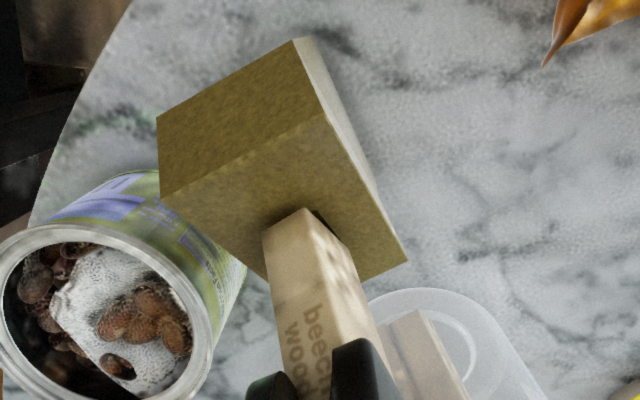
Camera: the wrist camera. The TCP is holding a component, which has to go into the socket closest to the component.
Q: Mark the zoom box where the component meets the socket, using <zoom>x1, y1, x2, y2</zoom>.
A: <zoom>180, 120, 460, 400</zoom>
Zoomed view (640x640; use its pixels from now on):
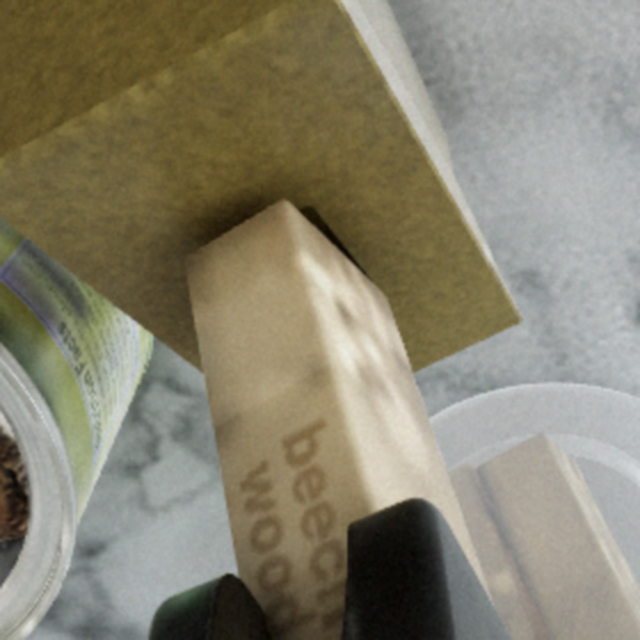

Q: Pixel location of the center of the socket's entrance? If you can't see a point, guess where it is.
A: [294, 286]

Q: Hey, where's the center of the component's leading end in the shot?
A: [289, 276]

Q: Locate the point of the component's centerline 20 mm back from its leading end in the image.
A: [327, 416]

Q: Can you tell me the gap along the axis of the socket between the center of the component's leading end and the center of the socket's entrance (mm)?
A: 3.0

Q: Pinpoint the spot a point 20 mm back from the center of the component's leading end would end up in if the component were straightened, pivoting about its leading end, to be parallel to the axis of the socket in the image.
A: [335, 421]

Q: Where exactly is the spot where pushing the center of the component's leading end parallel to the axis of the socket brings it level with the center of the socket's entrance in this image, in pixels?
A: [283, 257]

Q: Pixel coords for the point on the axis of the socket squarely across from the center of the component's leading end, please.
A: [300, 305]

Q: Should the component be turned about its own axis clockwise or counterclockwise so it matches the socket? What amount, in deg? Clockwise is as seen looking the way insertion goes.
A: 6° clockwise

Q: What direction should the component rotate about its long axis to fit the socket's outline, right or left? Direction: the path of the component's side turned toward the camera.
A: Right

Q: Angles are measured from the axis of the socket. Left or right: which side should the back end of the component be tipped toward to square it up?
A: Right

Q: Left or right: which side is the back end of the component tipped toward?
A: Left

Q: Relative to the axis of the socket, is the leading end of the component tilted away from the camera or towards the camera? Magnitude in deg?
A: 5° away

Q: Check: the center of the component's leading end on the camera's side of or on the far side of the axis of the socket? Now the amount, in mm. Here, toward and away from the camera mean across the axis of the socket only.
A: 7.0 mm to the camera's side

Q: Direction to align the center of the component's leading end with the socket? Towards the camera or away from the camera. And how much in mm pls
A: 7.0 mm away

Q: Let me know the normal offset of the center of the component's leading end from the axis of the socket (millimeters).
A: 7.0
